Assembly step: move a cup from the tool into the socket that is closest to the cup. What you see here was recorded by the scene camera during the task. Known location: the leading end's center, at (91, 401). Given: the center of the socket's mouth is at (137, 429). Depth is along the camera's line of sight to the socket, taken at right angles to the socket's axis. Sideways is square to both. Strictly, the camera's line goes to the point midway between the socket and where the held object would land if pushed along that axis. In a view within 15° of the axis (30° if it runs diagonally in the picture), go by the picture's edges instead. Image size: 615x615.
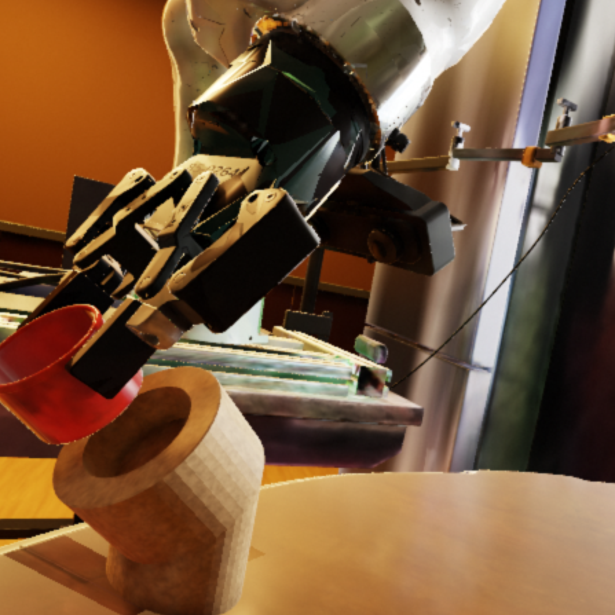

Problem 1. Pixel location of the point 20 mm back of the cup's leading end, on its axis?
(63, 369)

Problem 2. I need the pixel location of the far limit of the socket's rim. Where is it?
(117, 407)

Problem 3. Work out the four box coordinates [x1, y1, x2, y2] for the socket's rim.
[82, 386, 191, 477]

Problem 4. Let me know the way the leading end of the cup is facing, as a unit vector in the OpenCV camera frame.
[0.29, 0.73, 0.62]

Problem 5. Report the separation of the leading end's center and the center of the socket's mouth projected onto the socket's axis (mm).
11

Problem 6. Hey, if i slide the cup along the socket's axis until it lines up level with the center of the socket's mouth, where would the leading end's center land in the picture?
(106, 417)

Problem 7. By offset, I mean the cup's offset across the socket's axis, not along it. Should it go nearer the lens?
Yes

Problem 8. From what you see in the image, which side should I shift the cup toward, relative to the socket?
The right

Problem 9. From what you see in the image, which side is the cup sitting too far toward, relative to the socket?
The left

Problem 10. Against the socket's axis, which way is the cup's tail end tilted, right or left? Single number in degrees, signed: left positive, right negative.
-1

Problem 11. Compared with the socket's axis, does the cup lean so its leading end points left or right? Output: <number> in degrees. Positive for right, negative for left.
-1
